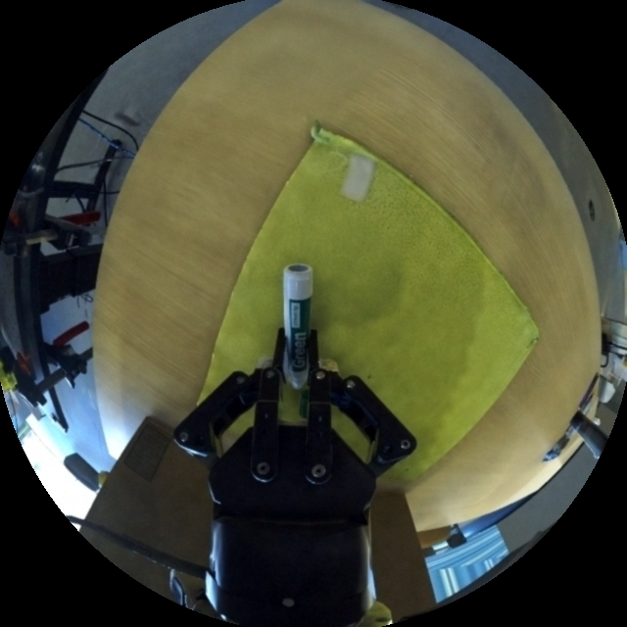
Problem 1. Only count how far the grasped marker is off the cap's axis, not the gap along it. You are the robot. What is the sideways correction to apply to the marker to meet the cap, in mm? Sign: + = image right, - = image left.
+10.2 mm

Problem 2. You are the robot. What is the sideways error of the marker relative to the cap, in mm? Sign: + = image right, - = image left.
-10.2 mm

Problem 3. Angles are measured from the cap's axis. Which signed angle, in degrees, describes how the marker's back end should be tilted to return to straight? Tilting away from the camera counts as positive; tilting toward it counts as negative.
+13°
